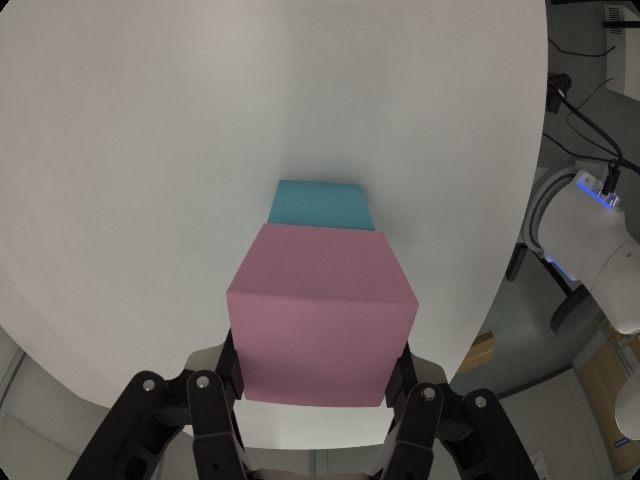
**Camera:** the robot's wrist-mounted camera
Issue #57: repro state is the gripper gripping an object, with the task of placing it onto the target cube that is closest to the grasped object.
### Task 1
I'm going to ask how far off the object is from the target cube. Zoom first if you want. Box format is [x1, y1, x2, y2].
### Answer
[160, 150, 450, 440]
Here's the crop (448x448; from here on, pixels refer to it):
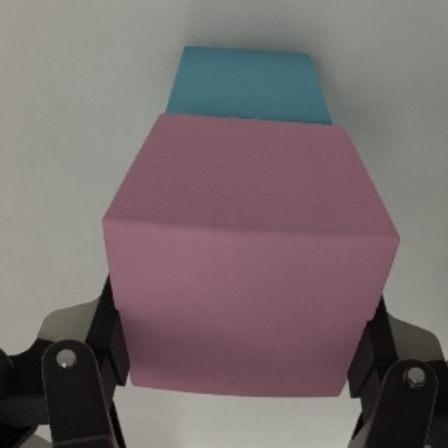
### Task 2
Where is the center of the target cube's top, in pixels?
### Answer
(243, 182)
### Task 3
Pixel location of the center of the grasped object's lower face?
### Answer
(246, 198)
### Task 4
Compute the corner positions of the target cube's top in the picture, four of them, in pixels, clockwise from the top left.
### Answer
(162, 112), (334, 122), (307, 235), (170, 229)
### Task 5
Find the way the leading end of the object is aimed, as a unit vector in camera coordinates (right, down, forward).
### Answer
[0.01, -0.41, 0.91]
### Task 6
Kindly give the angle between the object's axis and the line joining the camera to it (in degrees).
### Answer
32 degrees
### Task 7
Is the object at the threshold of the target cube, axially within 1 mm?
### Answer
no
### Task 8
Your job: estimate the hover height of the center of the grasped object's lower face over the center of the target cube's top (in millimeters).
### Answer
16 mm
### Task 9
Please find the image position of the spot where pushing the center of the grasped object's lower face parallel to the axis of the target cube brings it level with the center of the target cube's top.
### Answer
(245, 170)
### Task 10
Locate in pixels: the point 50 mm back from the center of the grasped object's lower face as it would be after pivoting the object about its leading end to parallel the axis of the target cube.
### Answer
(248, 324)
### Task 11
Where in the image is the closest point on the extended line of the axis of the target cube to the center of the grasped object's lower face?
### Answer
(244, 211)
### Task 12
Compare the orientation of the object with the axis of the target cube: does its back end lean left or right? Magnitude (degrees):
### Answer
left, 1 degree
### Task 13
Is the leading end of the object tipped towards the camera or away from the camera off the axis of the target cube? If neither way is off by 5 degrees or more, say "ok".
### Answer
away
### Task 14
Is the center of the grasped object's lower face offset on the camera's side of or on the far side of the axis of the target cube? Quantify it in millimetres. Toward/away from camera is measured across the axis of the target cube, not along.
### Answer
camera's side, 6 mm
